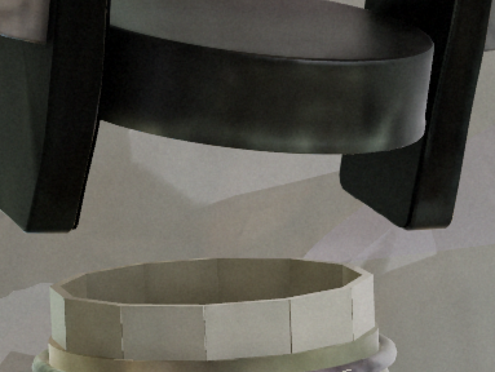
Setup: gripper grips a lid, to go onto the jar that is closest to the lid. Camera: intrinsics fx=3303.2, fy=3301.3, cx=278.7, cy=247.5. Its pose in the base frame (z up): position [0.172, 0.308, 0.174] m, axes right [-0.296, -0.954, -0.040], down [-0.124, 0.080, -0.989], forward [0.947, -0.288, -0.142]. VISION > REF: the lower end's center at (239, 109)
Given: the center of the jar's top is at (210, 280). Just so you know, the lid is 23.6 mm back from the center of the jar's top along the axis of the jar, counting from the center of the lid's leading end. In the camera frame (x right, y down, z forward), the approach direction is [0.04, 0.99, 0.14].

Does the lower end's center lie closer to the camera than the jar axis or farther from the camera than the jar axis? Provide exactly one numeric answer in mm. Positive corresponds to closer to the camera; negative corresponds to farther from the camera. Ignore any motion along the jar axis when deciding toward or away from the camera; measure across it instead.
4

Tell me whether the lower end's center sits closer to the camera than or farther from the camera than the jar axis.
Closer

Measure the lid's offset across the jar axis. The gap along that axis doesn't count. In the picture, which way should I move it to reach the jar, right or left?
left

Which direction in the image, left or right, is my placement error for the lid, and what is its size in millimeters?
Right, 5 mm

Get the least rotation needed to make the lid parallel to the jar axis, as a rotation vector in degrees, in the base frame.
[-7, 9, 0]

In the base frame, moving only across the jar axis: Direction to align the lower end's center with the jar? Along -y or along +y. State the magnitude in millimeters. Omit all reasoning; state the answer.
+y, 4 mm

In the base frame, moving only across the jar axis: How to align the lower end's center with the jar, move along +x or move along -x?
+x

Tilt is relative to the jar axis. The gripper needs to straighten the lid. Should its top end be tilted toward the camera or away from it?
away

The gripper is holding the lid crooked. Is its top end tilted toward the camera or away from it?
toward

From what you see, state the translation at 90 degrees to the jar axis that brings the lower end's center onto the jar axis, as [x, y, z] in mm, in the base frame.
[4.8, 3.7, 0.0]
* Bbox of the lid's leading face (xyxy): [53, 67, 423, 155]
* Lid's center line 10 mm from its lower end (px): (248, 36)
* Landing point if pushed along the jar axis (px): (246, 282)
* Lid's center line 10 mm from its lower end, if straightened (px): (236, 34)
